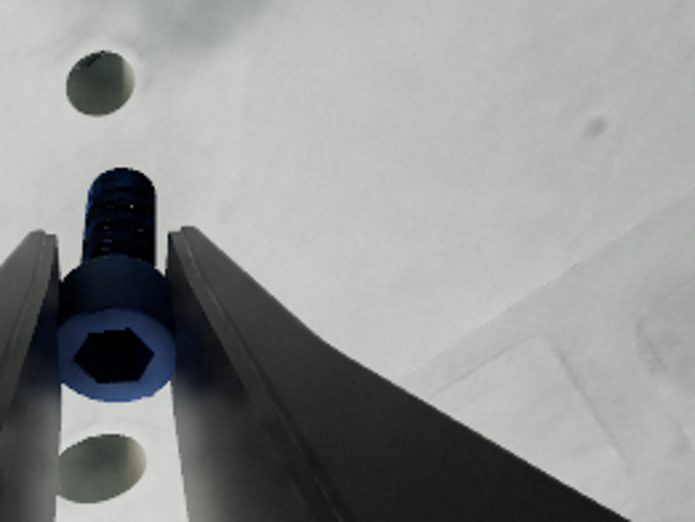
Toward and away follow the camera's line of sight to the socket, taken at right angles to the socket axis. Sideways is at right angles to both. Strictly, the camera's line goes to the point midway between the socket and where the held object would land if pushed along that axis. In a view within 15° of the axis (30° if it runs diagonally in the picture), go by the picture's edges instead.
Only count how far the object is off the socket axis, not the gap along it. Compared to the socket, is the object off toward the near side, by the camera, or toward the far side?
Toward the far side, 5.1 mm.
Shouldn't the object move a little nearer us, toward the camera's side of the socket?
Yes
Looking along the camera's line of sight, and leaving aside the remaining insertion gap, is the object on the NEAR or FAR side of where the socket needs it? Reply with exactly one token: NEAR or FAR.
FAR
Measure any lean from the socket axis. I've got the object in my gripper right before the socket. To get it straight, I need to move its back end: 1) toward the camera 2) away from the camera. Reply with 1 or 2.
2
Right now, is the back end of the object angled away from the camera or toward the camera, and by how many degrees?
Toward the camera, 6.2 degrees
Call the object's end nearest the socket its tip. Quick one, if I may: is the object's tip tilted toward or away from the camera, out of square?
Away
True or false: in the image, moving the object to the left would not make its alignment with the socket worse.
False
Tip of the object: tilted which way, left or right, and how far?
14.0° to the right
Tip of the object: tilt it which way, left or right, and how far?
14.0° to the left
